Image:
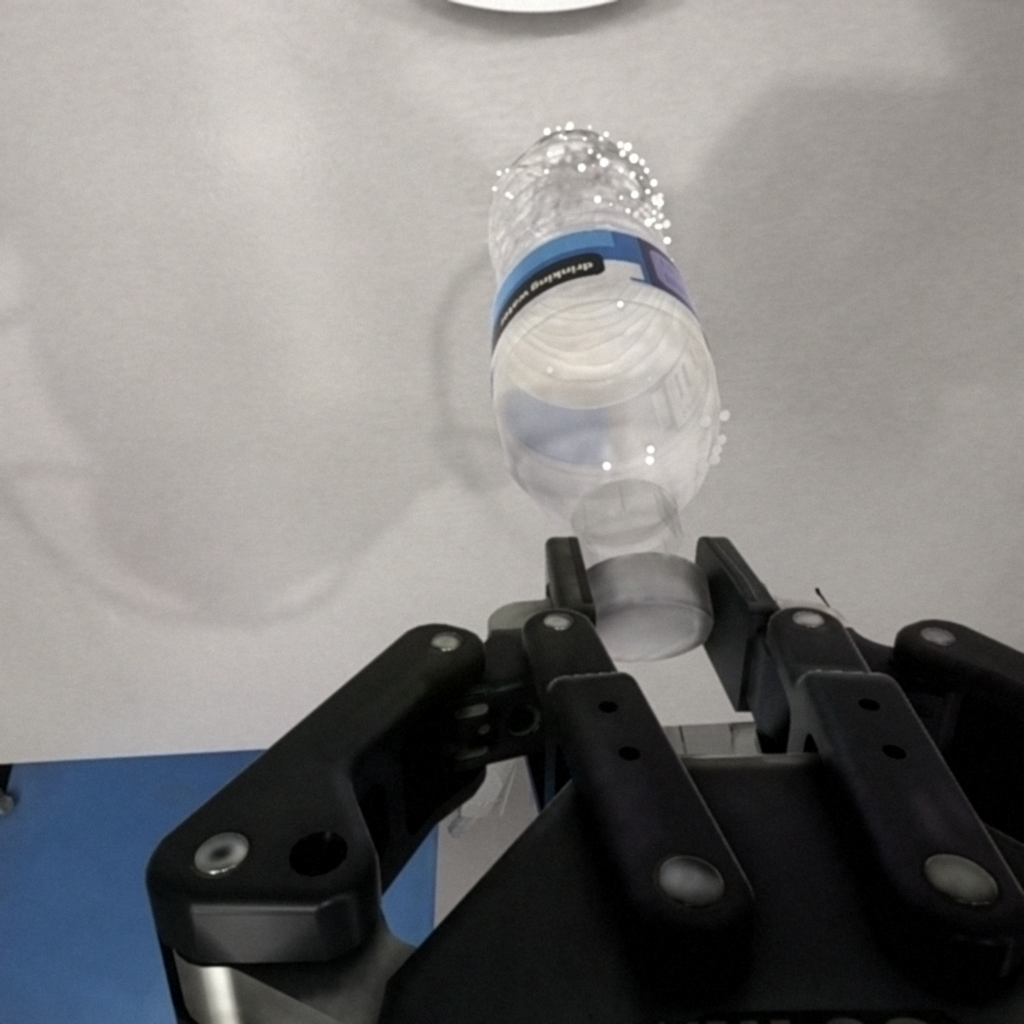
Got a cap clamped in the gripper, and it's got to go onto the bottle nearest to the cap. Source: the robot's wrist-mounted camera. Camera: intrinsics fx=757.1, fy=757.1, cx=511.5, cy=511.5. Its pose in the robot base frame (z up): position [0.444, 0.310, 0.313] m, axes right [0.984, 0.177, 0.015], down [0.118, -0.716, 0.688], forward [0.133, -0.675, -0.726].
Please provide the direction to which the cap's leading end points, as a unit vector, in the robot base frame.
[-0.03, 0.19, -0.98]
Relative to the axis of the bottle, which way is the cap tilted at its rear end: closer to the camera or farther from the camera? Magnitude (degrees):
Farther, 11 degrees
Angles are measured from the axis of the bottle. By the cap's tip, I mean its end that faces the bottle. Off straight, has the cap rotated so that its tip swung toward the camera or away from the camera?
Toward the camera
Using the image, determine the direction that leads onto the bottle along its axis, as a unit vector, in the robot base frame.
[0.00, 0.00, -1.00]
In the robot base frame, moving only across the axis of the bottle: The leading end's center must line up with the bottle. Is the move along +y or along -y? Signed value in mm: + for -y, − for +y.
-3.9
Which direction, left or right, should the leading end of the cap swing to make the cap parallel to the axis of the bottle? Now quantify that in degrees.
Left, 2 degrees
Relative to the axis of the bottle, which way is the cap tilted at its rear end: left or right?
Left
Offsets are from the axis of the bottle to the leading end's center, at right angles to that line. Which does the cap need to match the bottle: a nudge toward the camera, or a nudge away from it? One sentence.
It needs a nudge toward the camera.
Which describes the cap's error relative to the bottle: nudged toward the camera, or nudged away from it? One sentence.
It's nudged away from the camera.
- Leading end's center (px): (638, 586)
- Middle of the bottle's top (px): (629, 547)
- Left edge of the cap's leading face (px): (571, 594)
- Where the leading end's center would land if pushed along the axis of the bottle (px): (633, 560)
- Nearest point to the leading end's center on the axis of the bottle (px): (633, 573)
